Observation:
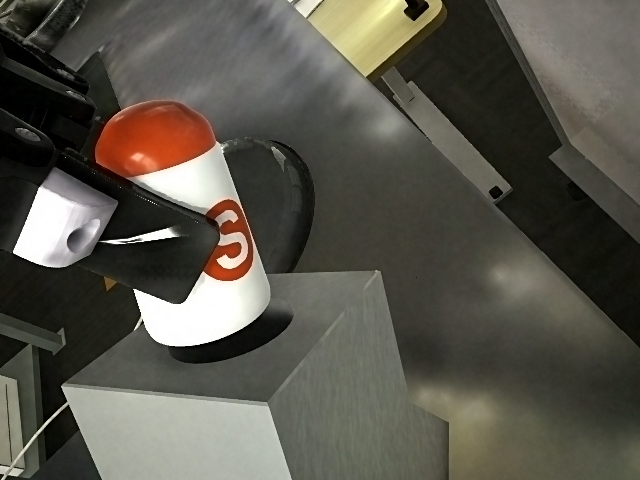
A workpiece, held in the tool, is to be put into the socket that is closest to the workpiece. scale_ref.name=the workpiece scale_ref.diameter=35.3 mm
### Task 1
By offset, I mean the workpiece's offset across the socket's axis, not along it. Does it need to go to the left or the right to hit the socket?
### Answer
right

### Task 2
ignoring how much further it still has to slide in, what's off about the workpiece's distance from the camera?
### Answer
it's too far

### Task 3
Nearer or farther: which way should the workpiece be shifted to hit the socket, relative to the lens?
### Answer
Nearer

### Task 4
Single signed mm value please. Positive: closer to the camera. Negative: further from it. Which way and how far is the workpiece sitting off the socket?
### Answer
-2.6

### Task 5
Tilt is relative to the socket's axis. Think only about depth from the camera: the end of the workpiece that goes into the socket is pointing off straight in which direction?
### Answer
Away from the camera

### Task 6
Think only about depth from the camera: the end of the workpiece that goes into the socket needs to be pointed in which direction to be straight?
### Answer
Toward the camera

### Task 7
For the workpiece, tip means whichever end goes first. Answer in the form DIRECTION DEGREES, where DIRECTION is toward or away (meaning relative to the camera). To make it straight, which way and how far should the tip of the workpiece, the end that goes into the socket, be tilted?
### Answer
toward 5
